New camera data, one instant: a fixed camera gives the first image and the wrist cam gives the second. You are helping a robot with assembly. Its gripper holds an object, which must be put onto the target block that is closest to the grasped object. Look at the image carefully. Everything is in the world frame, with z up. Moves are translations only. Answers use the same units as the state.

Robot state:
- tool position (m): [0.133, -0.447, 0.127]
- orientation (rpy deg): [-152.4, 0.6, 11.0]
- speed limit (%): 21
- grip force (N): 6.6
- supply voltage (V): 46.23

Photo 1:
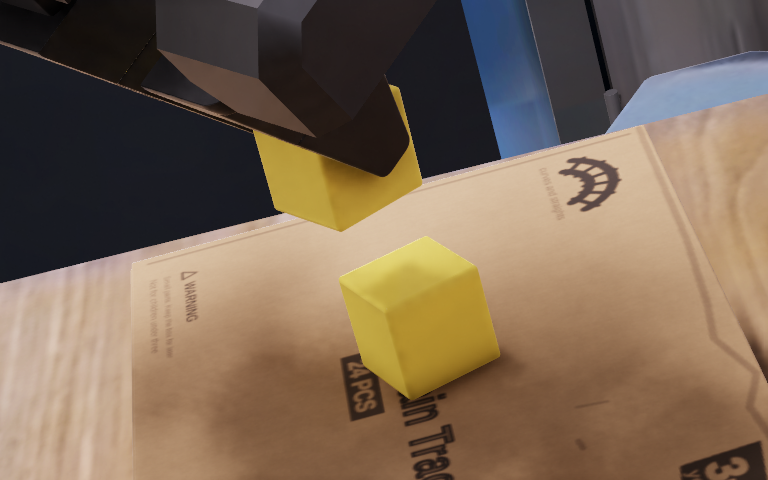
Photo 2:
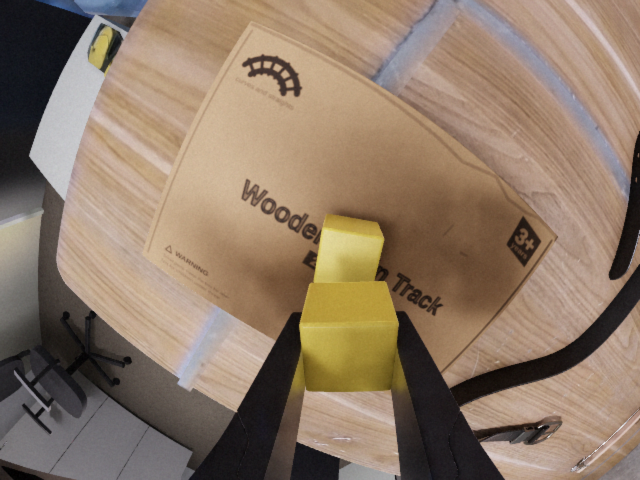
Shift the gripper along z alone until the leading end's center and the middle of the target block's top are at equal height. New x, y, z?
[0.133, -0.447, 0.103]
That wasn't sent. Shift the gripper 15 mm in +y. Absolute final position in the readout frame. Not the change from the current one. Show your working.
Now at [0.133, -0.447, 0.127]
Move by [0.000, 0.015, 0.000]
x: 0.133 + 0.000 = 0.133
y: -0.447 + 0.015 = -0.432
z: 0.127 + 0.000 = 0.127
=> [0.133, -0.432, 0.127]
